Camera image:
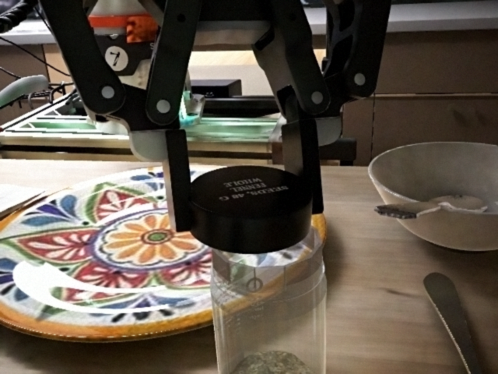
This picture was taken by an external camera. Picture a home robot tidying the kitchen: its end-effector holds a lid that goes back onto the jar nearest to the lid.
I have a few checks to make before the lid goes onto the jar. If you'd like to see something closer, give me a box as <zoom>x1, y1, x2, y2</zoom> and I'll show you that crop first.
<zoom>100, 60, 370, 330</zoom>
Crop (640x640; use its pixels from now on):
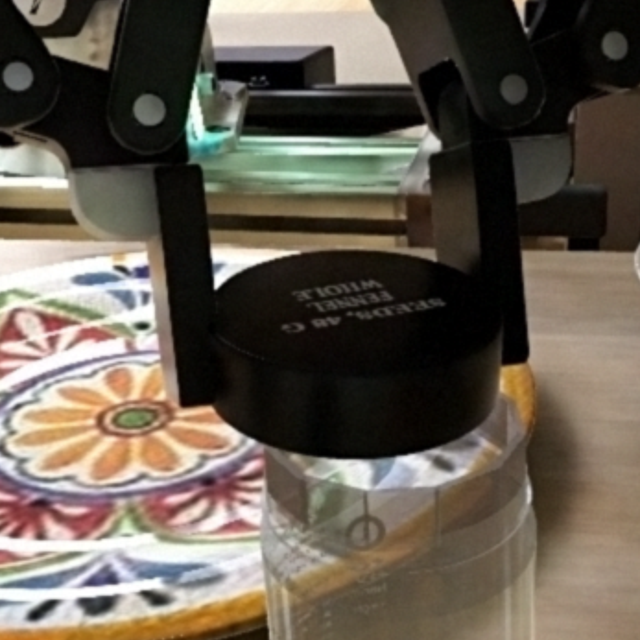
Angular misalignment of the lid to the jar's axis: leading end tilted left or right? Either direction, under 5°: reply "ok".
ok
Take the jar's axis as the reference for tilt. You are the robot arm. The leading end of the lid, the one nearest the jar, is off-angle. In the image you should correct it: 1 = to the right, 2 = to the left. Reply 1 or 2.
1
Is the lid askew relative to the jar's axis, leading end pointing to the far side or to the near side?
far side
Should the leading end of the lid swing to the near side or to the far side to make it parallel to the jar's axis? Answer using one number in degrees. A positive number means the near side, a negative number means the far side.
+1.7
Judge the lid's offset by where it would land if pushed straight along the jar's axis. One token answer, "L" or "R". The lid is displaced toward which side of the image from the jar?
L
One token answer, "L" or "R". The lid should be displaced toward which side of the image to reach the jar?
R
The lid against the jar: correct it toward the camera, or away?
toward the camera
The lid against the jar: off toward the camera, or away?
away
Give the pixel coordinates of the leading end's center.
(352, 380)
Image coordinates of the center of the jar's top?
(393, 423)
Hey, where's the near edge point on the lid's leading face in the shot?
(353, 460)
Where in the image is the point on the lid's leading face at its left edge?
(205, 379)
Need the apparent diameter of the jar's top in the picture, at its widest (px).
261 px
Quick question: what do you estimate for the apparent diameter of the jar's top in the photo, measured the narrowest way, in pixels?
128 px
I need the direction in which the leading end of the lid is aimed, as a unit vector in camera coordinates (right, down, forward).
[-0.01, 0.91, 0.42]
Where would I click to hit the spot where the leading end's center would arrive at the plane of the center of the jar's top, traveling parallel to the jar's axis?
(354, 405)
